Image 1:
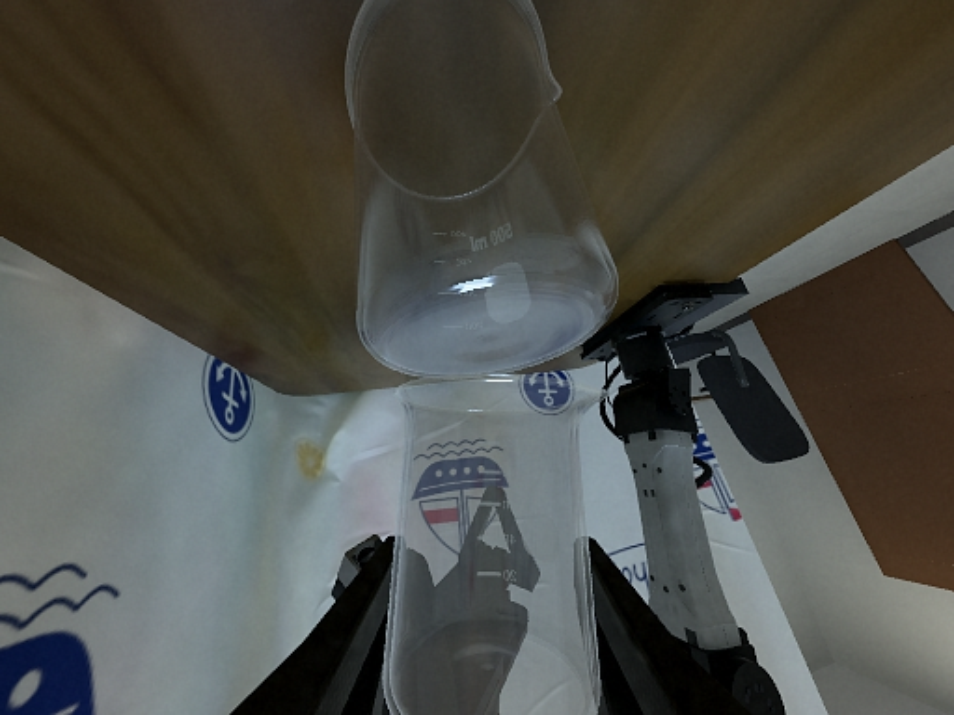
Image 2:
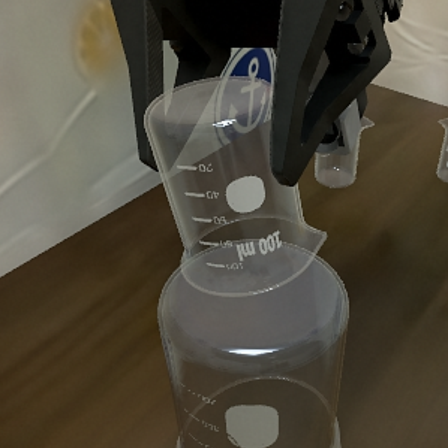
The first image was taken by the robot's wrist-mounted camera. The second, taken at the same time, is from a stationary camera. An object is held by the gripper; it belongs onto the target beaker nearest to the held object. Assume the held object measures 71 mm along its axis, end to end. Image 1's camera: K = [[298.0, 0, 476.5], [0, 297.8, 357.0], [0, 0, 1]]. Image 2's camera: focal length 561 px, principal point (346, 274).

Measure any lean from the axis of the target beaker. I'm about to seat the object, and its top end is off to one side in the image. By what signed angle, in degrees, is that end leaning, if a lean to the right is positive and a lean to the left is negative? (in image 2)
-9°
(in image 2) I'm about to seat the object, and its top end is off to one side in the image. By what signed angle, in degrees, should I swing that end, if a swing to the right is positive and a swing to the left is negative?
9°
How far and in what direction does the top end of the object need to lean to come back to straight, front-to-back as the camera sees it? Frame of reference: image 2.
4° toward the camera
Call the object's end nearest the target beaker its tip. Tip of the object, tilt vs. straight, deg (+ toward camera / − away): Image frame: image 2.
4°
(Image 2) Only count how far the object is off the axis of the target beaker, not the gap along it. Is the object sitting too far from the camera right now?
Yes
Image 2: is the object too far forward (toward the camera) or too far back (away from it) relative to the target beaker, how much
too far back, 4.5 mm
